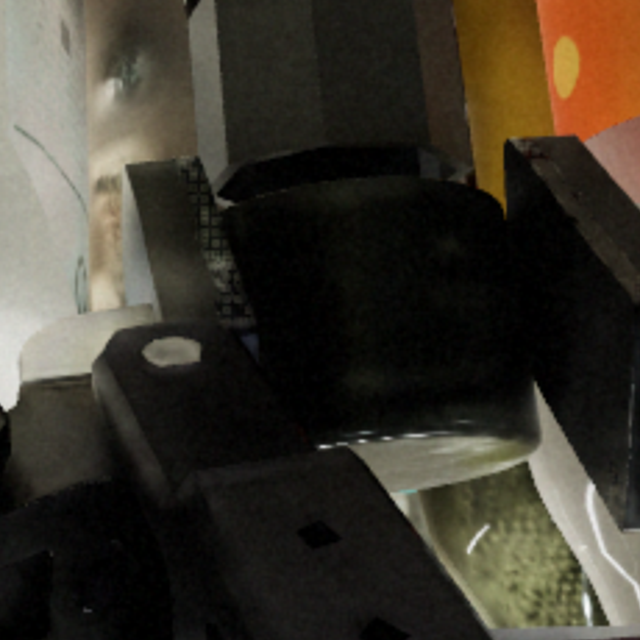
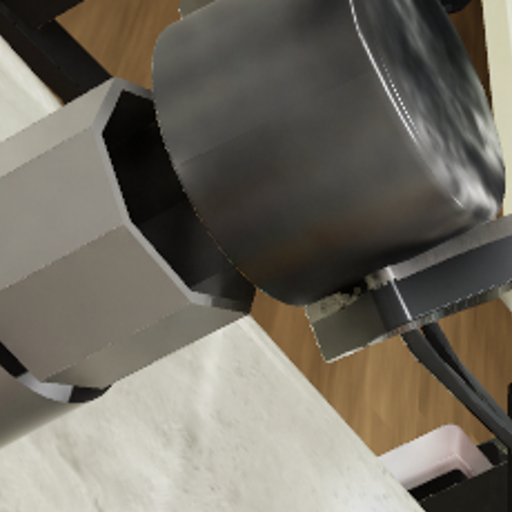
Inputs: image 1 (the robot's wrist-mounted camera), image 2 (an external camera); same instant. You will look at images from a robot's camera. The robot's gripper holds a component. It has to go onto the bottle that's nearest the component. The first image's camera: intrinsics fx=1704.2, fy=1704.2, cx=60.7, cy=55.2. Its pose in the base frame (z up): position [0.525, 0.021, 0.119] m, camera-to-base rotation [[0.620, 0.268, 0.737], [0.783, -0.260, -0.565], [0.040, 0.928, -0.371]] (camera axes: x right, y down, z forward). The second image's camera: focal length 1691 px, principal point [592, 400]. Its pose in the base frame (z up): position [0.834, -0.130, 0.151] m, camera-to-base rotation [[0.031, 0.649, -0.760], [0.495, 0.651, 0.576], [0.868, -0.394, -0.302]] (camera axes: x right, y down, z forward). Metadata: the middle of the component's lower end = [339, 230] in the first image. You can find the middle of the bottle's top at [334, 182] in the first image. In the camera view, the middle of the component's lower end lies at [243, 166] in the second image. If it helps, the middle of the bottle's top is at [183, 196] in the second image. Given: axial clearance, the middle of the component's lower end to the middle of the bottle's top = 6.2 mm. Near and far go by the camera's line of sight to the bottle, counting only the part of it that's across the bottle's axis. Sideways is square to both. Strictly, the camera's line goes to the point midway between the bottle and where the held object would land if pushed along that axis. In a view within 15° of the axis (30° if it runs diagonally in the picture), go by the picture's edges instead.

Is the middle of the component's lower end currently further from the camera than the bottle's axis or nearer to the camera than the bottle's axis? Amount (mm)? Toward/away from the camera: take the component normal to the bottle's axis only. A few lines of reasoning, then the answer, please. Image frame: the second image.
The second image: leading end at [243, 166], bottle at [183, 196]
The first image: leading end at [339, 230], bottle at [334, 182]
Let g be the gap along the axis, d the offset away from the second image's camera, and s the offset downward in the second image
s ≈ 0.2 mm
In the second image it looks 7.2 mm out along the axis: 0.89 g + 0.45 d = 7.2
In the first image it looks 4.9 mm out along the axis: 0.96 g - 0.29 d - 0.02 s = 4.9
Solving: g = 6.2 mm, d = 3.7 mm
=> Further, 3.7 mm
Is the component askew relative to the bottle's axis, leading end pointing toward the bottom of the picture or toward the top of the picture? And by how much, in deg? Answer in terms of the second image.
Up, 3°
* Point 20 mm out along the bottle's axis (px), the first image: [354, 370]
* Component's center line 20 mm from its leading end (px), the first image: [368, 425]
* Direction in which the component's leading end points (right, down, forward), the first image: [-0.08, -0.91, 0.40]
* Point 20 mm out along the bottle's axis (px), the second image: [336, 114]
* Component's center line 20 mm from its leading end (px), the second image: [402, 90]
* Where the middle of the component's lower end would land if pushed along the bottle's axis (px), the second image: [197, 191]
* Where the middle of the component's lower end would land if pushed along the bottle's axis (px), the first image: [333, 172]
